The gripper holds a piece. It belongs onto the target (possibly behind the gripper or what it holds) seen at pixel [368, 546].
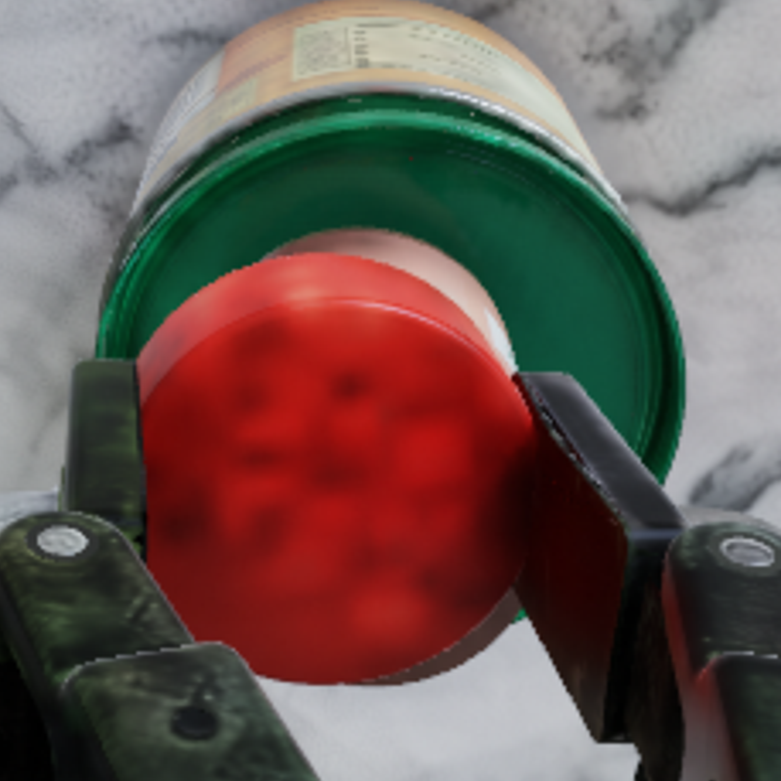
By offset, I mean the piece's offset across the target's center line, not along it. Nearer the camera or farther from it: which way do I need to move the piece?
Farther from it.
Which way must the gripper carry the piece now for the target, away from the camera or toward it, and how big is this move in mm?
Away from the camera, 17.2 mm.
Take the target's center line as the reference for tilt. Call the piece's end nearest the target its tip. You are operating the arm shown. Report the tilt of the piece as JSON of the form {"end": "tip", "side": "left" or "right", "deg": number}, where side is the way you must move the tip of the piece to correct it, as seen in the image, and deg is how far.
{"end": "tip", "side": "right", "deg": 7}
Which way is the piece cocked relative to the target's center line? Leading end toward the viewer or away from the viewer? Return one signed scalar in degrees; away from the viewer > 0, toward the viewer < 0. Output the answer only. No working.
3
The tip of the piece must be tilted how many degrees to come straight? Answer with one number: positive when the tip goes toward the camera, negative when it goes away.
+3°
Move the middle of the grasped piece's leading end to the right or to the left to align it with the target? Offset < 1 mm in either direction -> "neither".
Right
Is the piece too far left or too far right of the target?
left
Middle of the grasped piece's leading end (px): (314, 440)
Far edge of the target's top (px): (372, 690)
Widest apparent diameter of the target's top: 342 px
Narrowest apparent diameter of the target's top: 295 px
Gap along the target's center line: 5.8 mm
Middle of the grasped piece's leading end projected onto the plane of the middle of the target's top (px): (314, 415)
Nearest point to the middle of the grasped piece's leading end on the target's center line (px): (369, 574)
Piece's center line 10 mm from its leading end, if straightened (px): (314, 488)
